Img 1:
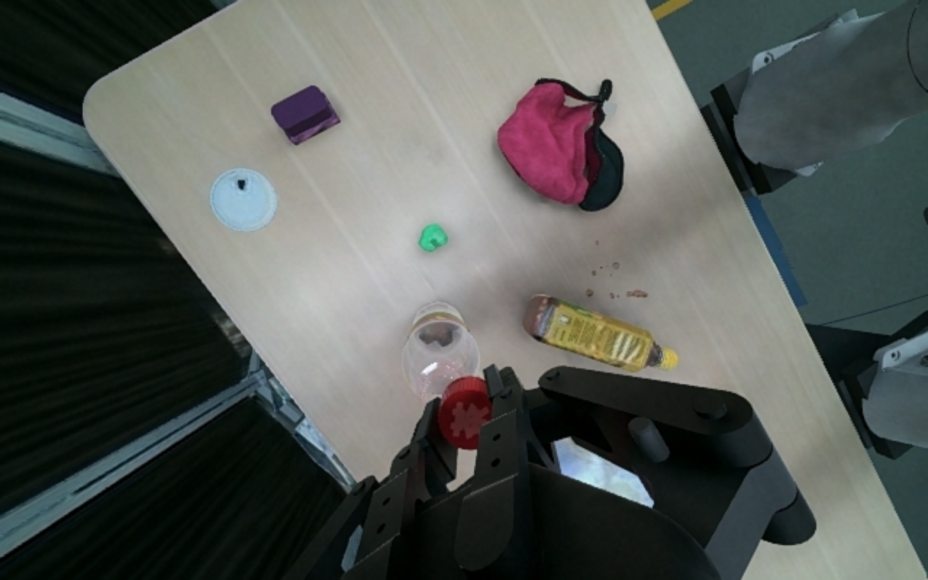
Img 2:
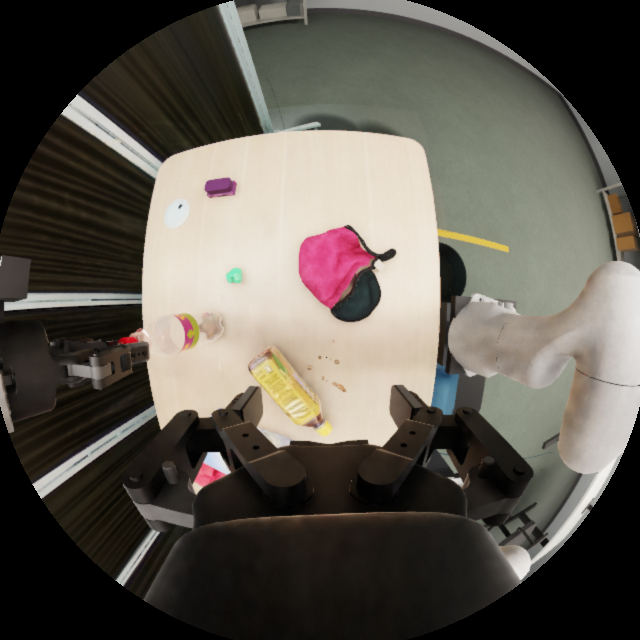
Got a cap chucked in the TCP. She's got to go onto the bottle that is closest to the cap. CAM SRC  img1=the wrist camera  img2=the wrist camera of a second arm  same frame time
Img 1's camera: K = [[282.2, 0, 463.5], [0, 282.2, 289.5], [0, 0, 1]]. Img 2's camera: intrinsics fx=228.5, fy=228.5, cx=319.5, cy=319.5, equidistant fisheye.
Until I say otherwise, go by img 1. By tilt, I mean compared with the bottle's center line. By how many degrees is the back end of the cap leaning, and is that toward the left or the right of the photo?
6.9°, toward the left.

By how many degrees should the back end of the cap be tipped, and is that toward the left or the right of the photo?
6.9°, toward the right.

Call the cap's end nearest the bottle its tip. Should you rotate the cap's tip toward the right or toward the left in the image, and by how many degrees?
Toward the left, 6.9°

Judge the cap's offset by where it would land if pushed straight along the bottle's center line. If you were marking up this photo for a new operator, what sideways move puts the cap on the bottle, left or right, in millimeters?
Left, 12.5 mm
